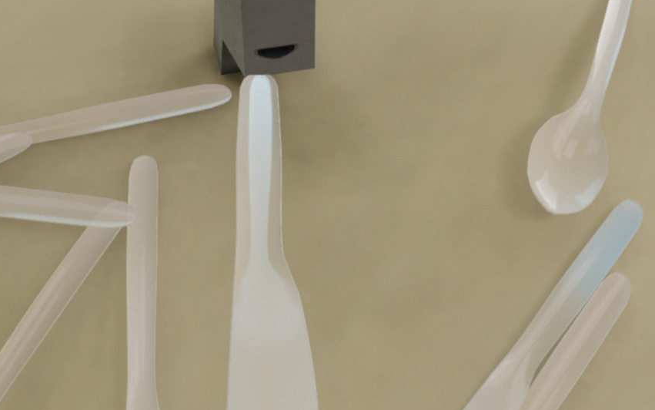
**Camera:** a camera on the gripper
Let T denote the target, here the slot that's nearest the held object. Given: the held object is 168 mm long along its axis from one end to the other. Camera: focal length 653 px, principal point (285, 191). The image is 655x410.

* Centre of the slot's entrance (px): (276, 52)
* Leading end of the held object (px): (258, 75)
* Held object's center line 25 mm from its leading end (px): (259, 114)
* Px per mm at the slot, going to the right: 2.9
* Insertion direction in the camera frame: [-0.30, -0.56, 0.78]
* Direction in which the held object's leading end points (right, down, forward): [-0.04, -0.60, 0.80]
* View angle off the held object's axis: 27°
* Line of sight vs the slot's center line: 29°
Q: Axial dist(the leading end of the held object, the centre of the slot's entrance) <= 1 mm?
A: No
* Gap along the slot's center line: 10.3 mm
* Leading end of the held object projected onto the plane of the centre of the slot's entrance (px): (250, 62)
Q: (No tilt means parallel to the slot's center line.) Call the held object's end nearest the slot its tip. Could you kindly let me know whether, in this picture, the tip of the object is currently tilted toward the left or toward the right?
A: The tip is tilted toward the right.
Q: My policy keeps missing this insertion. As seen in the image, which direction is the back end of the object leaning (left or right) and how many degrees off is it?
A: Left, 15 degrees
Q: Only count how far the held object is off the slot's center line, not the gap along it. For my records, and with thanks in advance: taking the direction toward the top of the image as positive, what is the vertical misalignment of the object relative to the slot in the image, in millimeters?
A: -2.3 mm
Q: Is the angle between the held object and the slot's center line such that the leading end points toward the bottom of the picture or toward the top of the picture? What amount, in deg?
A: 1° up
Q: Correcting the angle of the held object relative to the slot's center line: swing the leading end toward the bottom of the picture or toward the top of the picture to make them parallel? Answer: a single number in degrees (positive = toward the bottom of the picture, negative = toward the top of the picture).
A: 1
